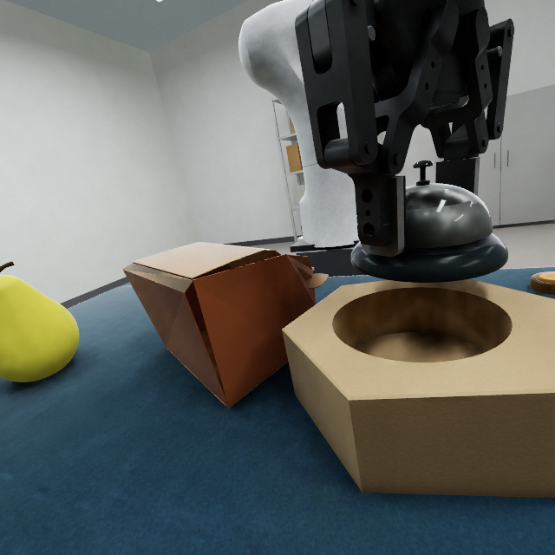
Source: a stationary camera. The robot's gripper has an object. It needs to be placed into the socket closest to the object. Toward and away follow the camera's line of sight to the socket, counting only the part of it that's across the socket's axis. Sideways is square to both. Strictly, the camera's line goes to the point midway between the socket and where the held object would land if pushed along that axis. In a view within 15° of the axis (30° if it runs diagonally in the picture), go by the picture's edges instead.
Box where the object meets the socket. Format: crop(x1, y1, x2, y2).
crop(225, 150, 555, 480)
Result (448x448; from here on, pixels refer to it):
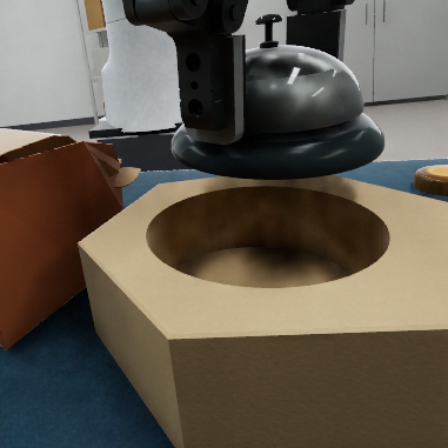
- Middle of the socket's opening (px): (254, 225)
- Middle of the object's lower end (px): (267, 144)
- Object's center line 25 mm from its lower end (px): (268, 86)
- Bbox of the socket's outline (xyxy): [145, 186, 389, 287]
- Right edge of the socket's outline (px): (386, 225)
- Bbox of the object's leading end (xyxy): [171, 119, 383, 179]
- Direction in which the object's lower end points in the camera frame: [0.15, 0.93, 0.34]
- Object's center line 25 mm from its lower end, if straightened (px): (264, 86)
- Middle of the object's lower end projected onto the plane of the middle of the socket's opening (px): (270, 191)
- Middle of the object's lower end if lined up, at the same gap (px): (250, 171)
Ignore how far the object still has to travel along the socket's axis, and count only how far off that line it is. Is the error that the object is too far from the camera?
Yes
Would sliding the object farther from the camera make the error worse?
Yes
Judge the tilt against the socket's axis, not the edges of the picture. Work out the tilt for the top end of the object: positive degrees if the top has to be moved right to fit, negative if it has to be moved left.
-3°
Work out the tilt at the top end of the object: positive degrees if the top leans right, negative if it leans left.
+3°
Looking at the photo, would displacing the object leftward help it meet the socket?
Yes
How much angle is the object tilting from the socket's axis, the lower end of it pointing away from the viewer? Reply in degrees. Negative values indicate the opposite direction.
2
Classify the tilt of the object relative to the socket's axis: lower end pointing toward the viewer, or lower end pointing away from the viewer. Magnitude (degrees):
2° away
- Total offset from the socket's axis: 36 mm
